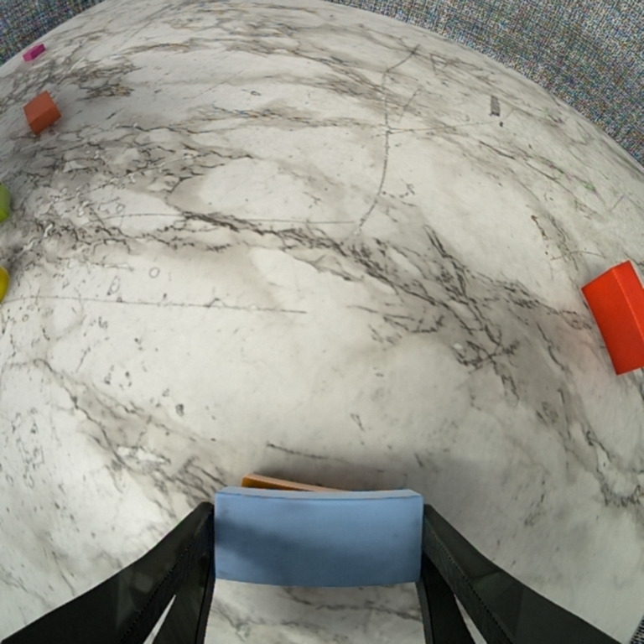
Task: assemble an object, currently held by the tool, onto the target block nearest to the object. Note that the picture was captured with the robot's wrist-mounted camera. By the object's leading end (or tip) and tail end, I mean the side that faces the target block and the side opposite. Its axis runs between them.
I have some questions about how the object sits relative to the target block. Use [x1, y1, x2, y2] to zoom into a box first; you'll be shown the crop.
[170, 314, 500, 644]
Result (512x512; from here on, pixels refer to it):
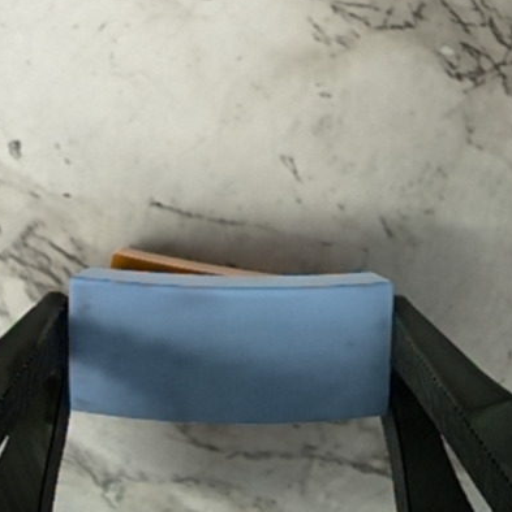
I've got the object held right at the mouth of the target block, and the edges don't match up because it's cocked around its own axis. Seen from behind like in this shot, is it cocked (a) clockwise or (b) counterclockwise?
b
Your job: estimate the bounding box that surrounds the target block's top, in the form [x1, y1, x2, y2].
[90, 251, 364, 401]
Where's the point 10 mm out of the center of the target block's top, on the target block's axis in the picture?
(232, 348)
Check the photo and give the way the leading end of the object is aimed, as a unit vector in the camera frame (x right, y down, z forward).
[-0.01, 0.35, 0.94]
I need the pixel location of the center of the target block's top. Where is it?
(229, 336)
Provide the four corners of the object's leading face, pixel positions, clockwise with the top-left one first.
(88, 266), (373, 271), (369, 391), (88, 387)
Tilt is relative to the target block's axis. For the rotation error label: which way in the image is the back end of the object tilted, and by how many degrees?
Left, 4°
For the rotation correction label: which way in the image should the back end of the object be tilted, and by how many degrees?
Right, 4°
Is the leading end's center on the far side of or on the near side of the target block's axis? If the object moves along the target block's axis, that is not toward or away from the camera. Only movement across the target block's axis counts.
Near side
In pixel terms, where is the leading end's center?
(230, 338)
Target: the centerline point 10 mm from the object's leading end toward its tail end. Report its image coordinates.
(230, 352)
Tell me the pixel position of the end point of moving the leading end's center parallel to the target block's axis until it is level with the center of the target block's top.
(227, 329)
